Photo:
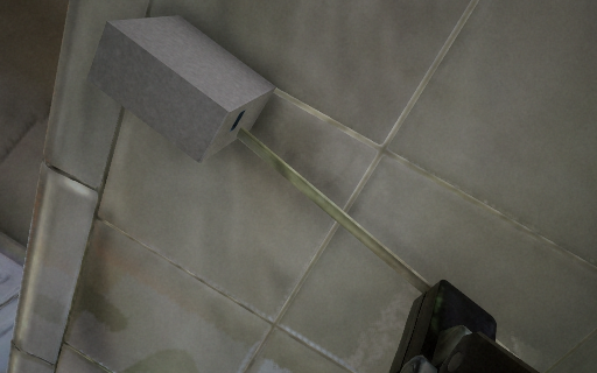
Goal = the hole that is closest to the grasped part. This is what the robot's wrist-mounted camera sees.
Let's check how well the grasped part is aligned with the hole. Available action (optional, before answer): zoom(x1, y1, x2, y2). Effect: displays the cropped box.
zoom(180, 50, 320, 190)
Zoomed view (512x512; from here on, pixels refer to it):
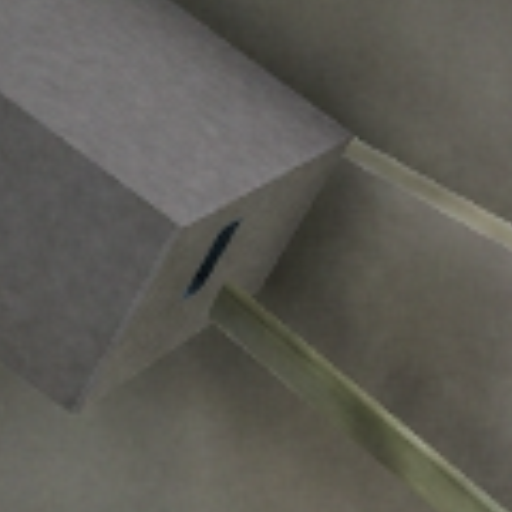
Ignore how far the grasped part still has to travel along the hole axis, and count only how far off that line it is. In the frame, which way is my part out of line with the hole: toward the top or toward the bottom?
bottom
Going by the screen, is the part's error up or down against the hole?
The error is down on the screen.
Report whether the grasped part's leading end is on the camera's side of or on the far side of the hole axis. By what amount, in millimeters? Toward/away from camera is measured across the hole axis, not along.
3 mm to the camera's side
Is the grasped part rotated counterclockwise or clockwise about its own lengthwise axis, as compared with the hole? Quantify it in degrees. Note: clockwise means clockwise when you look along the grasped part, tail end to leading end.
Can't tell exactly from this view: probably between 2.0° counterclockwise and 39.0° counterclockwise. I'd look again from closer, or from another side.
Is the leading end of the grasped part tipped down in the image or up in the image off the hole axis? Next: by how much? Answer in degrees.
3.2° up
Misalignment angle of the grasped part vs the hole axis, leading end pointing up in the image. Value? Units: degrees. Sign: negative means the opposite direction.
3.2
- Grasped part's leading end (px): [218, 298]
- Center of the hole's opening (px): [211, 259]
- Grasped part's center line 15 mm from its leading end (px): [335, 397]
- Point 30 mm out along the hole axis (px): [456, 442]
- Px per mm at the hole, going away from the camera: 2.2
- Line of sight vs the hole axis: 77.9°
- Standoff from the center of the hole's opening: 3 mm
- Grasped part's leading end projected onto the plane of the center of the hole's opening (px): [190, 278]
